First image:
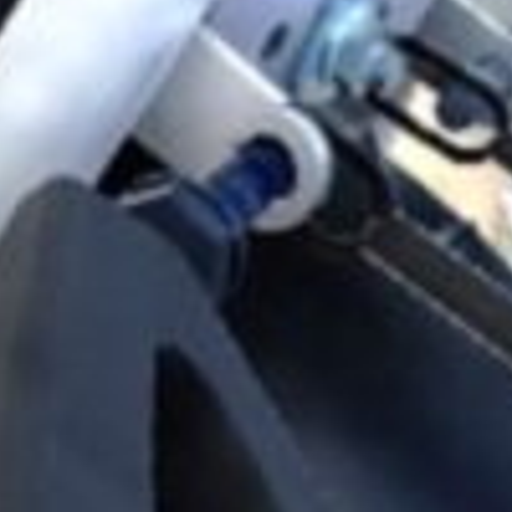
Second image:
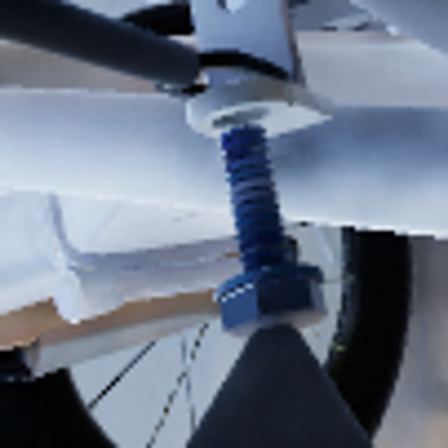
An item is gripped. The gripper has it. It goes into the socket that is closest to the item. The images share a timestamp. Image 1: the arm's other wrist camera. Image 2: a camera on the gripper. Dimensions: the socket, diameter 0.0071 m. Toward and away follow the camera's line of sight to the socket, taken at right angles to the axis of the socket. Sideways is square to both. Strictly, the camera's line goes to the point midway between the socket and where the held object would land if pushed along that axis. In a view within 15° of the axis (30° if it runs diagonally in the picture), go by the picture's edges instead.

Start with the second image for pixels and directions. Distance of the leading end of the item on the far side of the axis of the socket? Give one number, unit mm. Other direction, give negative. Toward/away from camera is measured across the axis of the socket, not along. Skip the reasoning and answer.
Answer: -0.4
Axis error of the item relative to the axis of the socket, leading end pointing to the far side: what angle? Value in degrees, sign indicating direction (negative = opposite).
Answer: 8
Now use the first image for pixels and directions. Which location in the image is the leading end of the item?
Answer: (256, 177)
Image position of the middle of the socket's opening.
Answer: (263, 170)
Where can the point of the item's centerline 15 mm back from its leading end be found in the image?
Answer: (190, 231)
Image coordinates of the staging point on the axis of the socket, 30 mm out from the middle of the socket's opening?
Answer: (83, 245)
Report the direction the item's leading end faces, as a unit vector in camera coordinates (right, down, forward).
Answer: [0.40, -0.30, 0.87]
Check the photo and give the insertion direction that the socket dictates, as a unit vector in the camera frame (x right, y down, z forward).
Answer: [0.48, -0.19, 0.85]
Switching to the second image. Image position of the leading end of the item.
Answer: (242, 135)
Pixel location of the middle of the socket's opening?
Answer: (240, 117)
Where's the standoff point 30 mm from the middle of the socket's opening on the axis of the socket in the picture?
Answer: (295, 387)
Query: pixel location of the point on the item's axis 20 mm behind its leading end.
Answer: (273, 308)
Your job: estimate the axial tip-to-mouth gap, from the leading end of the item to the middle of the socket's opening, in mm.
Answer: 2.2 mm
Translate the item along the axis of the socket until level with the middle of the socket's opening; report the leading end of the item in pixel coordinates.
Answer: (238, 117)
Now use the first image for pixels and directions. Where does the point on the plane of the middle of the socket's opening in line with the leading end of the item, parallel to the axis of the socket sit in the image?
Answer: (267, 172)
